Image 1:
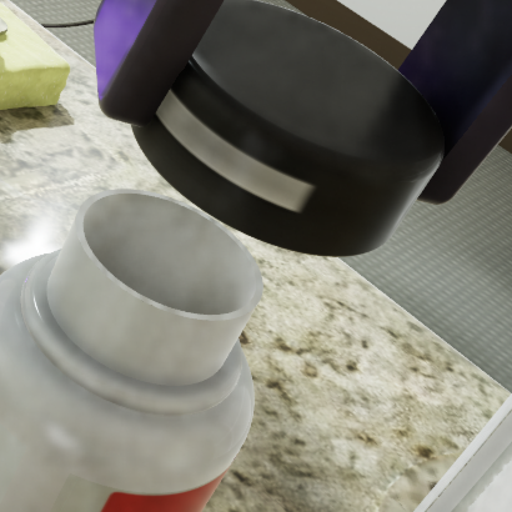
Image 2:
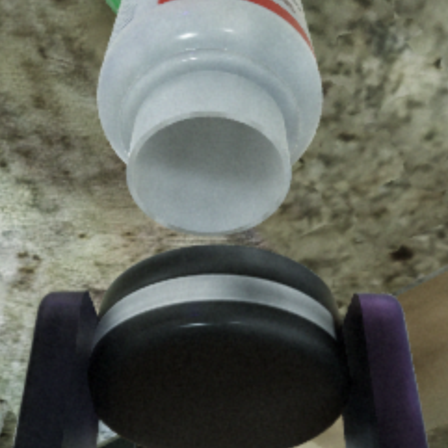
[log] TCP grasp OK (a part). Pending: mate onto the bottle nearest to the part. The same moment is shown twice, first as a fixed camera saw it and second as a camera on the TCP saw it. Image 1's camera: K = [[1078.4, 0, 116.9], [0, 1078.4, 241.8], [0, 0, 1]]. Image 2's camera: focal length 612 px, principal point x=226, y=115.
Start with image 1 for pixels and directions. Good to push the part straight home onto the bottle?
No. Swing the part's back end 3 deg away from the camera, pivoting on its leading end. Move the part 5.9 mm left and 8.1 mm away from the camera. Then guide it straight on.
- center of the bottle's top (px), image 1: x=171, y=250
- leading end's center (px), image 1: x=263, y=160
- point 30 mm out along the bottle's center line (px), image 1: x=253, y=89
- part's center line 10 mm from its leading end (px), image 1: x=295, y=101
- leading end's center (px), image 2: x=219, y=320
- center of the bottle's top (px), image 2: x=208, y=178
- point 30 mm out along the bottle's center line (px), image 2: x=207, y=309
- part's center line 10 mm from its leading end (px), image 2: x=218, y=377
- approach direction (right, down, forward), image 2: [-0.02, -0.58, 0.82]
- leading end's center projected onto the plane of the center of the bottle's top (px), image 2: x=218, y=215
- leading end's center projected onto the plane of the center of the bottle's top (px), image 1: x=192, y=293
